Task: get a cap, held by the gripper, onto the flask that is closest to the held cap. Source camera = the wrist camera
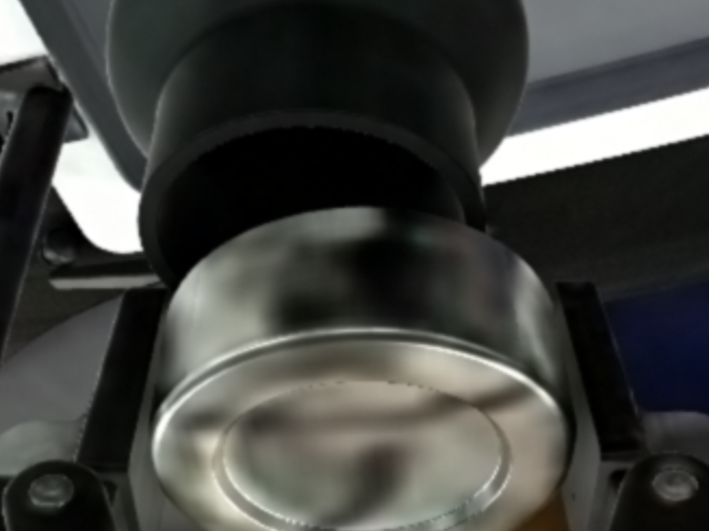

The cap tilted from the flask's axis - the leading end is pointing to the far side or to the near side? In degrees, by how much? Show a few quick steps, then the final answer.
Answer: Leading end at (360, 349)
20 mm back along its center line: (362, 461)
If it were straight, that would be at (362, 467)
The difference has a component of 6.2 px to the near side
At about 3.67 px/mm, that's 6.2 / 3.67 = 1.7 mm
Its rear end leans asin(1.7 / 20) = 5° that way, so its leading end points to the far side
=> 5° to the far side
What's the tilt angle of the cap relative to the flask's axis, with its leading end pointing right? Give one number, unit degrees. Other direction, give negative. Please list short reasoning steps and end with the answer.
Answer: Leading end at (360, 349)
20 mm back along its center line: (362, 461)
If it were straight, that would be at (362, 467)
The difference has a component of 0.1 px left
At about 7.6 px/mm, that's 0.1 / 7.6 = 0.0 mm
Its rear end leans asin(0.0 / 20) = 0° that way
=> 0
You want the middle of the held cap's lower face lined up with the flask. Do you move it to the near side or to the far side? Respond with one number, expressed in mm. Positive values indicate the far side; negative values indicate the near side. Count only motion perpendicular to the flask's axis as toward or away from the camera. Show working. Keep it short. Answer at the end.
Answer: Leading end at (360, 349), flask at (311, 240)
Gap along the axis ≈ 7.4 mm
Pushed straight on, it lands at (360, 309)
Its miss has a component of 68.4 px to the far side
Scale that way ≈ 4.42 px/mm
Offset = 68.4 / 4.42 = 15.5 mm
=> -15.5
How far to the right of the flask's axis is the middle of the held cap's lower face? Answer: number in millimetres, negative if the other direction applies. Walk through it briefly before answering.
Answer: Leading end at (360, 349), flask at (311, 240)
Gap along the axis ≈ 7.4 mm
Pushed straight on, it lands at (360, 309)
Its miss has a component of 49.1 px right
Scale that way ≈ 6.97 px/mm
Offset = 49.1 / 6.97 = 7.0 mm
=> 7.0
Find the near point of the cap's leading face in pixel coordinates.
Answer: (364, 203)
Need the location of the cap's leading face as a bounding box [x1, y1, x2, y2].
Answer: [164, 204, 556, 459]
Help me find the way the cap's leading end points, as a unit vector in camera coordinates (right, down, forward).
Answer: [0.00, -0.50, 0.86]
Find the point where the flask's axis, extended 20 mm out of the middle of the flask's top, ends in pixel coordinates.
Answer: (308, 357)
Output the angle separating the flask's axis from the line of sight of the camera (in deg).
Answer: 48
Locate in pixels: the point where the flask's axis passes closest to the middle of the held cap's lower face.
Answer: (310, 281)
